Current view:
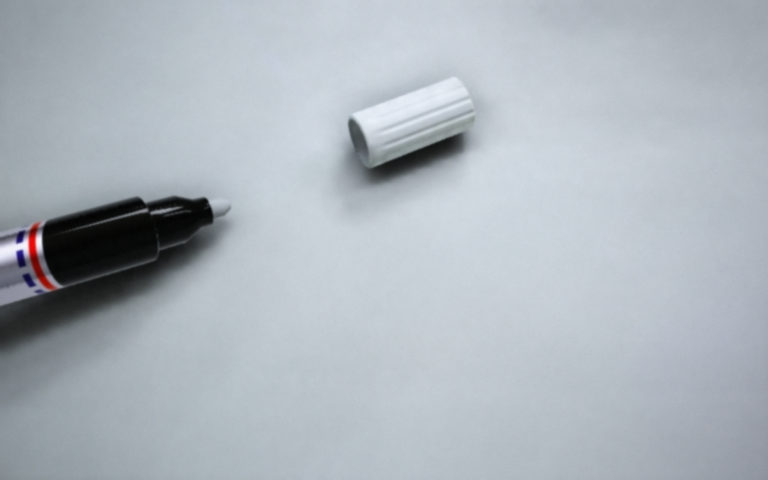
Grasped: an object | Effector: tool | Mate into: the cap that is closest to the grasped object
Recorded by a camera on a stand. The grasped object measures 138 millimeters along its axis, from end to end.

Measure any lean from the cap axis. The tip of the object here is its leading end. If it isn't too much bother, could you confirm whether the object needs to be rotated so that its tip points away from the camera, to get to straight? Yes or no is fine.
No
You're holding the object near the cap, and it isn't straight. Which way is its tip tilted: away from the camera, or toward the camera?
away
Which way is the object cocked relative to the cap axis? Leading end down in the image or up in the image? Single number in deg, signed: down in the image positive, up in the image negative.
5
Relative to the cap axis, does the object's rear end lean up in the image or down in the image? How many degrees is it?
up, 5°
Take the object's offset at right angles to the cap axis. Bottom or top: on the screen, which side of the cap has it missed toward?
bottom
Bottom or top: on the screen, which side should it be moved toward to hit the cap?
top
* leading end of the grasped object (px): (231, 204)
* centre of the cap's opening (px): (359, 141)
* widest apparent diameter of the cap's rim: 49 px
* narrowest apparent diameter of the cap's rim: 12 px
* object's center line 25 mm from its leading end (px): (129, 232)
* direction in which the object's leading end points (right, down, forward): [0.87, -0.27, 0.41]
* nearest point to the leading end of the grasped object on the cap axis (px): (227, 192)
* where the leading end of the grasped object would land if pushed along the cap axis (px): (362, 153)
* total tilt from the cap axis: 11°
